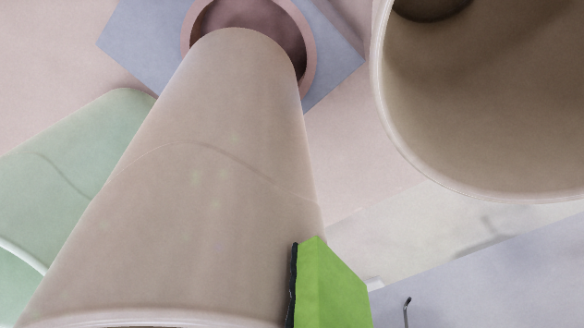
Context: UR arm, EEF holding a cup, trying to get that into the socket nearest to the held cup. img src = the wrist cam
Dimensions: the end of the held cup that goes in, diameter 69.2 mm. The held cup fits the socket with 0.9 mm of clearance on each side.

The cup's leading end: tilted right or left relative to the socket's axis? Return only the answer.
left

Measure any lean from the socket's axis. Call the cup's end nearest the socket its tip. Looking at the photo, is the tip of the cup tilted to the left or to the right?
To the left.

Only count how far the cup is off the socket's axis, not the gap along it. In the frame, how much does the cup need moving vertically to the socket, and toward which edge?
11.7 mm, toward the top edge

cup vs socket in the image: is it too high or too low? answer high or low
low

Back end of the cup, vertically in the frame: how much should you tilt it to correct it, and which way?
8°, up

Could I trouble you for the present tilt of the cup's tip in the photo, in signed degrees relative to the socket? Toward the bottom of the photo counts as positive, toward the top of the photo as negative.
-8°

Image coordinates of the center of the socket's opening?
(247, 58)

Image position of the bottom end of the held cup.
(240, 81)

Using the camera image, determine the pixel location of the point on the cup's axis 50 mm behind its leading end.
(231, 133)

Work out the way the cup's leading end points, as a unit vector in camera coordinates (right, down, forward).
[-0.01, -0.69, 0.72]

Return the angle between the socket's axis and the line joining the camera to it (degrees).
24°

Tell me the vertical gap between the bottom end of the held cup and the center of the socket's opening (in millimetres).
7.4 mm

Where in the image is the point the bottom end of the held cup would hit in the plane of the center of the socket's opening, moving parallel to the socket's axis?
(243, 76)
